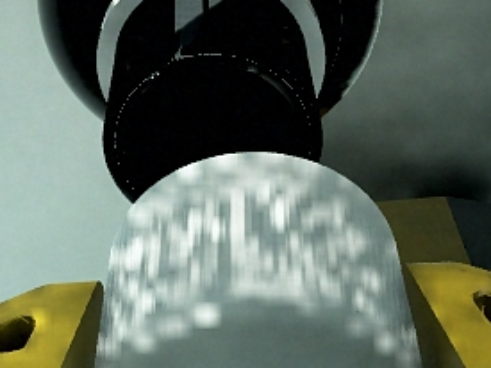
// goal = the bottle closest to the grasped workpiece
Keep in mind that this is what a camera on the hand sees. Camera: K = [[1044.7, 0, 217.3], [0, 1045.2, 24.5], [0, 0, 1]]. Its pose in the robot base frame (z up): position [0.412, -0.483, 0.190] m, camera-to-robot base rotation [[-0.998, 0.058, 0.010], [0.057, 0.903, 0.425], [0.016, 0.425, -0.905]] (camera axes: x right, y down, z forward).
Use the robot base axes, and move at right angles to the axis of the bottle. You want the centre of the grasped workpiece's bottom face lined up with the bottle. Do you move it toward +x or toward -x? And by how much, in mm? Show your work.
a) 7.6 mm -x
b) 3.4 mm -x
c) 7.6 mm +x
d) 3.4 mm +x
Move to the right ≈ -3.5 mm, along [-1.00, 0.01, 0.00]
Move away from the viewer ≈ -5.9 mm, along [0.01, 1.00, 0.00]
x: -3.5 × -1.0 + -5.9 × 0.01 = 3.4 mm
Answer: d
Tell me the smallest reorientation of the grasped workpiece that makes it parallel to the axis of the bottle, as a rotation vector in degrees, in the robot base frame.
[1, -1, 0]
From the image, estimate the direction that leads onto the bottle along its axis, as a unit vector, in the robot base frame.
[0.00, 0.00, -1.00]
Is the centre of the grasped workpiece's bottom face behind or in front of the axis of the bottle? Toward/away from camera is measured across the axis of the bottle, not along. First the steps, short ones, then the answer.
Leading end at [253, 271], bottle at [212, 142]
Gap along the axis ≈ 14.1 mm
Pushed straight on, it lands at [247, 187]
Its miss has a component of 46.7 px away from the viewer
Scale that way ≈ 7.97 px/mm
Offset = 46.7 / 7.97 = 5.9 mm
Answer: behind
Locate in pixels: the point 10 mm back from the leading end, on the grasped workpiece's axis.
[256, 347]
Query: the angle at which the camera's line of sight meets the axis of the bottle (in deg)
32 degrees
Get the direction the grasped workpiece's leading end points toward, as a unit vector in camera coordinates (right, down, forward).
[0.01, -0.44, 0.90]
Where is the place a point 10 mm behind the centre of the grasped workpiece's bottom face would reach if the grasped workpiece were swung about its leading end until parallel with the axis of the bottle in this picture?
[258, 345]
